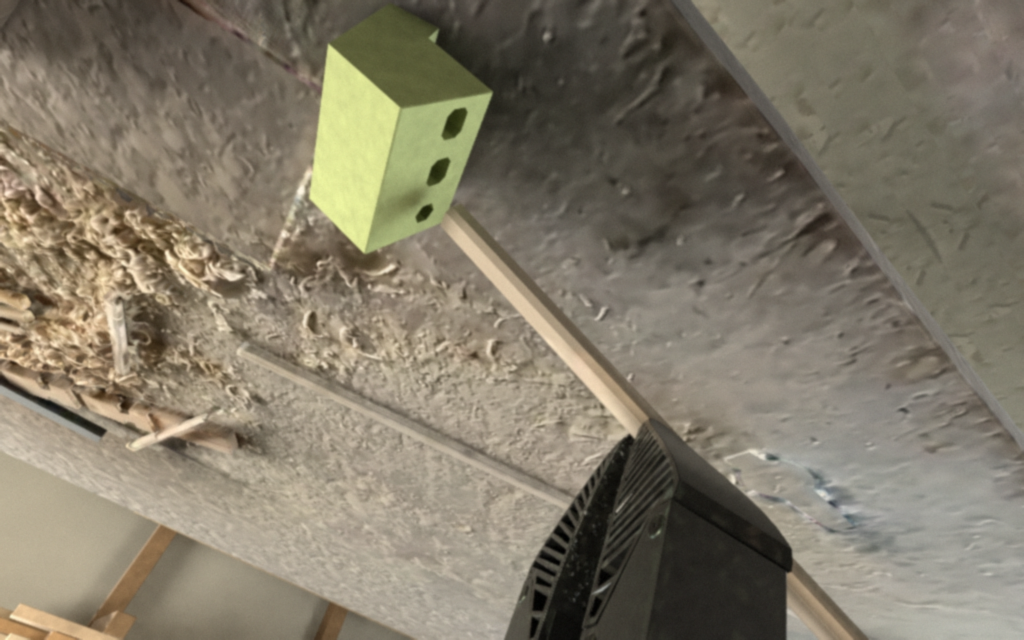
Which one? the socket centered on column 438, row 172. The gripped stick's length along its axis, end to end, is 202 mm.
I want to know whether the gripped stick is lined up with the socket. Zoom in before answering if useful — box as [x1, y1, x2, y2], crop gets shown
[370, 130, 520, 280]
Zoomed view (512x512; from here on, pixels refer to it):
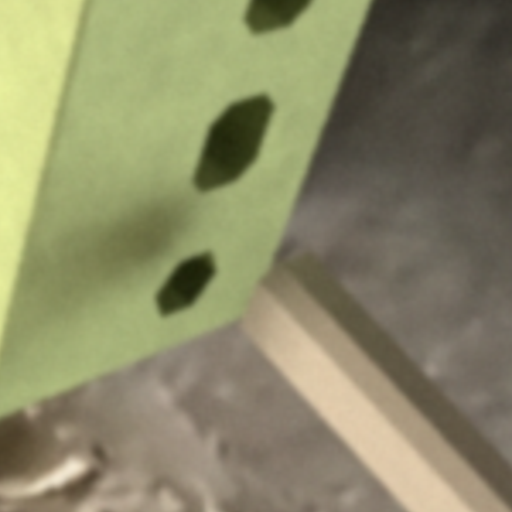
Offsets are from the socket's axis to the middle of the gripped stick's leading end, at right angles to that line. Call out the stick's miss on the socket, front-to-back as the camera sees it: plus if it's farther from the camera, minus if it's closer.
+3.5 mm
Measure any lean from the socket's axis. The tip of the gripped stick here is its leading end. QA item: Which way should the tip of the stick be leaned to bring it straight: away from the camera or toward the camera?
The tip should be leaned 2° toward the camera.
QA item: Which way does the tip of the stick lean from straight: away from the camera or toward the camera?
The tip leans 2° away from the camera.
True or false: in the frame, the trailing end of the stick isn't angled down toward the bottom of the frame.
False
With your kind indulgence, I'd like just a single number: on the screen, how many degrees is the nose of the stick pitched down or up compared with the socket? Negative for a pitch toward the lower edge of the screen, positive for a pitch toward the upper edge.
+4°
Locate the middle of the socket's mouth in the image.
(233, 143)
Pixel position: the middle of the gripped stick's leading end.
(279, 293)
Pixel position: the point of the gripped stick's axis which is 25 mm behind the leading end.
(434, 461)
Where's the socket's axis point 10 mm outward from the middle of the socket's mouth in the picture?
(300, 204)
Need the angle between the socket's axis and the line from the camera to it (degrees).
61°
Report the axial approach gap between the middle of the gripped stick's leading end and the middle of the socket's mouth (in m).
0.0131 m
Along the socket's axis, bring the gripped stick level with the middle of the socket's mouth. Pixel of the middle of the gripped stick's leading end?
(194, 214)
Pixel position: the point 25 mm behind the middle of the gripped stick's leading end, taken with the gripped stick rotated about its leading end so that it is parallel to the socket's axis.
(449, 451)
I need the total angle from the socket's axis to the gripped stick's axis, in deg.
5°
